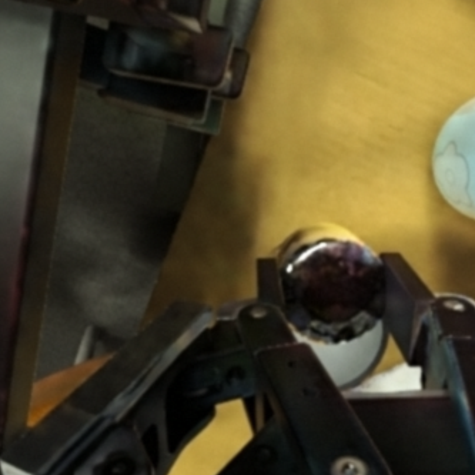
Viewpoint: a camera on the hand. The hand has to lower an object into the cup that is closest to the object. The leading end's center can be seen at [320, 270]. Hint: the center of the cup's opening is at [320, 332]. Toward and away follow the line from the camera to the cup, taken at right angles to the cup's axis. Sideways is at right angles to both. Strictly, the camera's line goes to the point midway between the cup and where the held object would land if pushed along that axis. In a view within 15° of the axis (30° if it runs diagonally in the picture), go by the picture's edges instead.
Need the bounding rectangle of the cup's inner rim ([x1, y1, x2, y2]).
[260, 274, 381, 387]

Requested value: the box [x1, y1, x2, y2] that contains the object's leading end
[272, 222, 369, 315]

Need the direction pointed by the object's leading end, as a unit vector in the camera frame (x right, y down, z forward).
[0.03, -0.21, 0.98]

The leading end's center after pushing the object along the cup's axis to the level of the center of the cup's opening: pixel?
[317, 263]

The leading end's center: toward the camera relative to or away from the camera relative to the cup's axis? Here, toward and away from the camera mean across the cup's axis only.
toward

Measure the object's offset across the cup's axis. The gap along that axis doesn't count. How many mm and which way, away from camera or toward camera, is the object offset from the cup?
29 mm toward the camera.

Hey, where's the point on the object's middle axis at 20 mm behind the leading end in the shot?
[328, 285]

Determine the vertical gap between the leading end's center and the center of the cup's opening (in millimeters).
11 mm

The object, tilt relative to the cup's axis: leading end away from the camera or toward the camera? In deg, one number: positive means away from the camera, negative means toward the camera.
0
